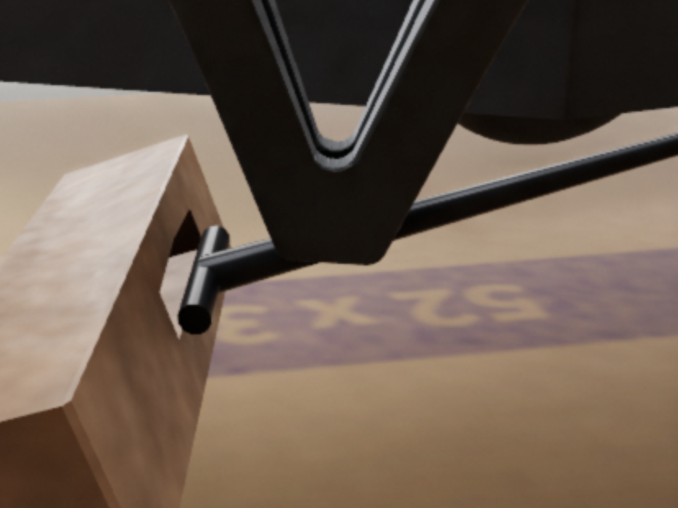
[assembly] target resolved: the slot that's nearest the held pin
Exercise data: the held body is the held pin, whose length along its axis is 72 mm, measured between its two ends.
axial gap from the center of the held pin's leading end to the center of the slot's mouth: 0.4 mm
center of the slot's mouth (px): [184, 267]
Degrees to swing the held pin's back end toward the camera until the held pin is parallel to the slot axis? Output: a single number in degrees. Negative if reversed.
0
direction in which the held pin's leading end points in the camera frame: [-0.92, 0.28, 0.27]
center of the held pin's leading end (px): [191, 279]
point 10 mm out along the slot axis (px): [247, 249]
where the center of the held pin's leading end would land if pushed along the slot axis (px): [188, 280]
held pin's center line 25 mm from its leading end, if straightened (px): [352, 233]
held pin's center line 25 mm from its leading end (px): [352, 234]
